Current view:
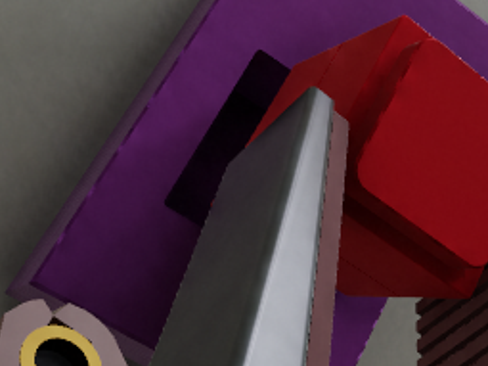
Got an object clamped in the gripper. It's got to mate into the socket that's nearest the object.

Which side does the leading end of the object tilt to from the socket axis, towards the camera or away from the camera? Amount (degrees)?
Towards, 3 degrees
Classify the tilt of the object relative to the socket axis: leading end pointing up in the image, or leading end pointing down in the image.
Up
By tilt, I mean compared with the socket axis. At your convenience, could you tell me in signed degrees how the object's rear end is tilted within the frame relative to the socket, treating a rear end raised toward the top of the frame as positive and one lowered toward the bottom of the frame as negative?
-4°
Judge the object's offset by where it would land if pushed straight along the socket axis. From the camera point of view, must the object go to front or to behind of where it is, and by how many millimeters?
To front, 3.2 mm
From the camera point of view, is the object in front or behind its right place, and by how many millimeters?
Behind, 3.2 mm
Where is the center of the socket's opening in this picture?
(291, 173)
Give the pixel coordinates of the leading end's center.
(321, 180)
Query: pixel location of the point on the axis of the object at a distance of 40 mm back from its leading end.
(443, 155)
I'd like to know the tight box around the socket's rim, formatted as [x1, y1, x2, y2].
[162, 47, 402, 300]
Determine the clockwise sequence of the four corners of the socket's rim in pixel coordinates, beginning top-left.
(258, 47), (402, 146), (324, 300), (162, 203)
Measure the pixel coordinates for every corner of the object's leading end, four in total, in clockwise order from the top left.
(295, 62), (419, 157), (348, 297), (208, 207)
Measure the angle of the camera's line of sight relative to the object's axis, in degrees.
28 degrees
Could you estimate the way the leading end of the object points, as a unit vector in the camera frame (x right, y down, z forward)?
[-0.56, 0.13, 0.82]
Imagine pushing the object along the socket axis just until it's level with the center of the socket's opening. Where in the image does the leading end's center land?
(312, 183)
